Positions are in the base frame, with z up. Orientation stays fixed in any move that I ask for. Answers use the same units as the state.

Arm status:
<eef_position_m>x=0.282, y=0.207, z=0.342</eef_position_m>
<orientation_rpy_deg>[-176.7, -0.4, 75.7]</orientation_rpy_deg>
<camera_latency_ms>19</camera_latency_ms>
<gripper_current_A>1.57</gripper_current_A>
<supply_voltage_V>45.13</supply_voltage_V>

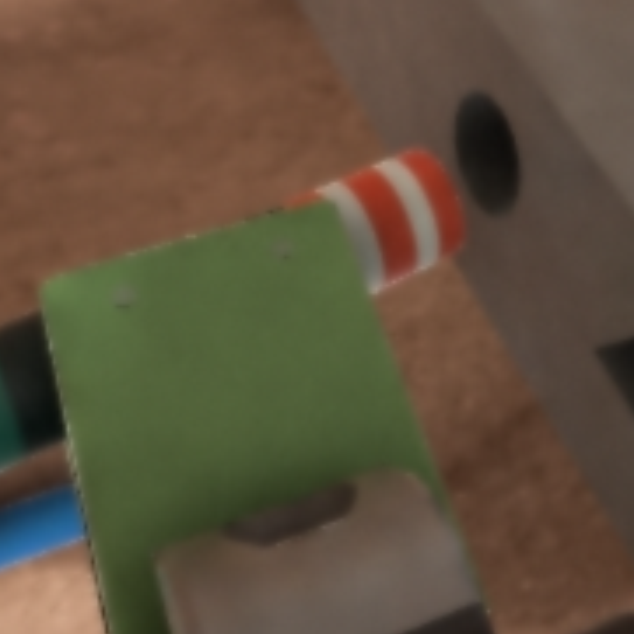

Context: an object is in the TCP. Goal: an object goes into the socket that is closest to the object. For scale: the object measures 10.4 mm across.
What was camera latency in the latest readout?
19 ms
